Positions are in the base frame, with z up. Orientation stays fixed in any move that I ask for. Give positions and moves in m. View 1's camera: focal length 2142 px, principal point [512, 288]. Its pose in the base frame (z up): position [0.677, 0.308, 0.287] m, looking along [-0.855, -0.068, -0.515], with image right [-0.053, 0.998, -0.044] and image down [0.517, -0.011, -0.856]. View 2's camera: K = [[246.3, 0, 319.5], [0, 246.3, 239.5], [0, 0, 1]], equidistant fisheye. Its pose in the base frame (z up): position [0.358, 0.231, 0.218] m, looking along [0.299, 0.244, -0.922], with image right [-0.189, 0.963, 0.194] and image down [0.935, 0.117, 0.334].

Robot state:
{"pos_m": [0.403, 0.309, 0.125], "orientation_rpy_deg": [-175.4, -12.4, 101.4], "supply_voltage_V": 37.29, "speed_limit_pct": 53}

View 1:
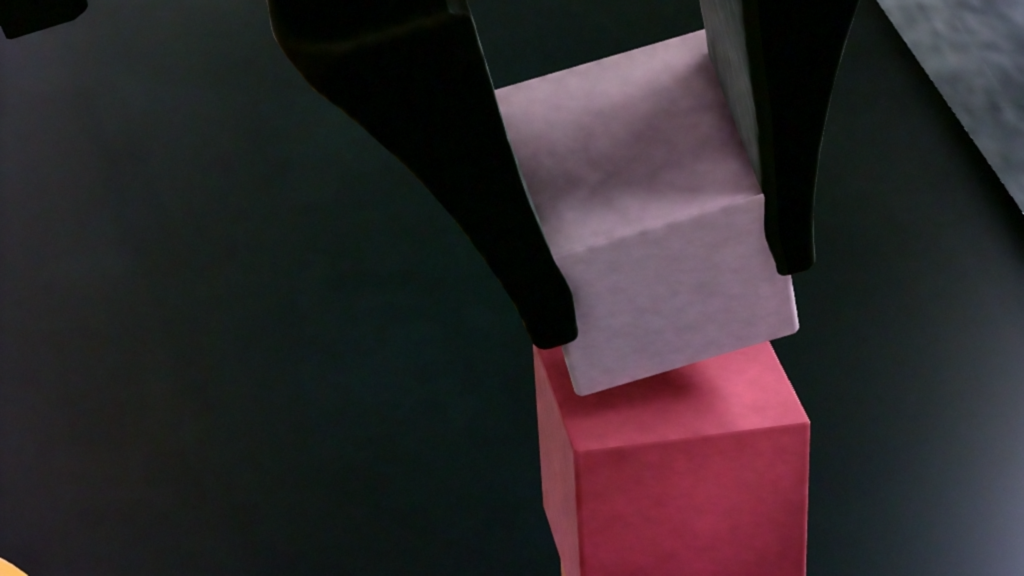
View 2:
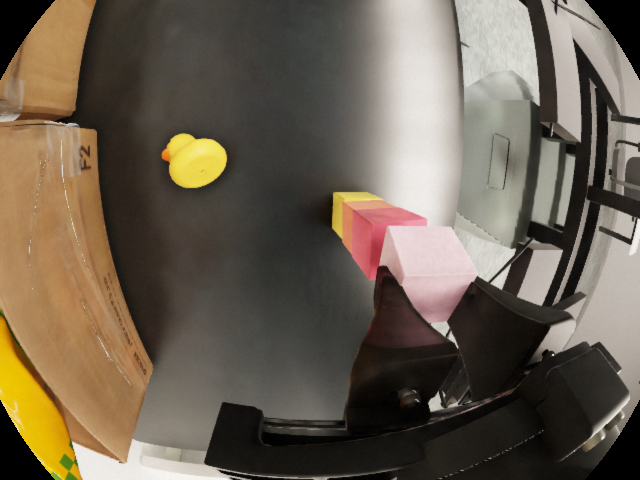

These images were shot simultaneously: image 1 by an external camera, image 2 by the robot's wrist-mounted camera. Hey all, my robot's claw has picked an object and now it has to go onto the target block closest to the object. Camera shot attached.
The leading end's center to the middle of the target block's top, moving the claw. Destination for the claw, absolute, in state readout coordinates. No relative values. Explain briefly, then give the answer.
Now at [0.403, 0.309, 0.125]
Move by [0.004, 0.001, -0.014]
x: 0.403 + 0.004 = 0.407
y: 0.309 + 0.001 = 0.310
z: 0.125 - 0.014 = 0.111
Final answer: [0.407, 0.310, 0.111]
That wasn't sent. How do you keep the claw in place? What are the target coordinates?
[0.403, 0.309, 0.125]
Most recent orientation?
[-175.4, -12.4, 101.4]
